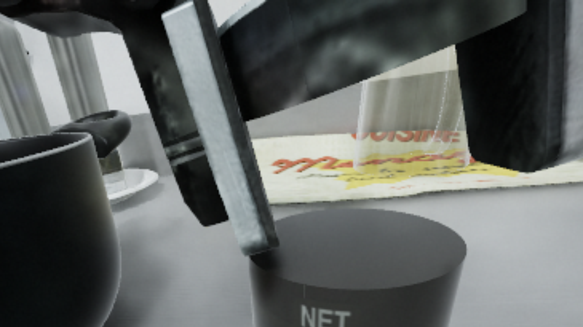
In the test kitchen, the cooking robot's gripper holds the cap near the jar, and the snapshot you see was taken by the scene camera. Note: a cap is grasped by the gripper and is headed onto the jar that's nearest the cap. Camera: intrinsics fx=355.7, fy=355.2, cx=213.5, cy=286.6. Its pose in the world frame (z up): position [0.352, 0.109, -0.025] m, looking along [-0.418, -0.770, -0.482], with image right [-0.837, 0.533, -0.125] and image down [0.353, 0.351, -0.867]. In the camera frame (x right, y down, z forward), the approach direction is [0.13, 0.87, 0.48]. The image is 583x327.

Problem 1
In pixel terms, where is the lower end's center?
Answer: (358, 73)
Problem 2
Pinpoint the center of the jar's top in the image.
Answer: (346, 239)
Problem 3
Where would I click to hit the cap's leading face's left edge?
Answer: (243, 118)
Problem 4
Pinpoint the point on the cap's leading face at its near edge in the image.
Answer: (360, 82)
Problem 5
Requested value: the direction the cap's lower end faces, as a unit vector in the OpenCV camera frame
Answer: [0.35, 0.84, 0.41]
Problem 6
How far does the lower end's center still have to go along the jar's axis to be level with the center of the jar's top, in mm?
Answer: 28.8 mm
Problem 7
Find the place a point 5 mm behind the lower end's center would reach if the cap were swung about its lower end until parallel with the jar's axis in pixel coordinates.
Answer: (361, 36)
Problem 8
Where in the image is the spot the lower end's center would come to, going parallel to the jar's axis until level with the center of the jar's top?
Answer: (348, 240)
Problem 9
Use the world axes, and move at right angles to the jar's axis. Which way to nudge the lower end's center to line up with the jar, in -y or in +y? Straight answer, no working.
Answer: -y
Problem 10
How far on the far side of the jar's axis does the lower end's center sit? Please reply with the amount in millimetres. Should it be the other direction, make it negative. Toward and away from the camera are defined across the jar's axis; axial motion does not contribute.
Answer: -0.5
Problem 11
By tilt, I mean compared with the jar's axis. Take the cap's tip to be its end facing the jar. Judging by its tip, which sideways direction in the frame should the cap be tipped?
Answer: Left
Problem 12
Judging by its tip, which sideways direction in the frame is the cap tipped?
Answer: Right
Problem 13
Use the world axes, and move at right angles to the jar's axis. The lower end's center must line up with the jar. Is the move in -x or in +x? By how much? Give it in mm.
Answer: 0.1 mm -x
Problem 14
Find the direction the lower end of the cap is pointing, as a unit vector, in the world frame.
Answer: [-0.17, 0.16, -0.97]
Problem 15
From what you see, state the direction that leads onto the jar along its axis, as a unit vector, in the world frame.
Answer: [0.00, 0.00, -1.00]
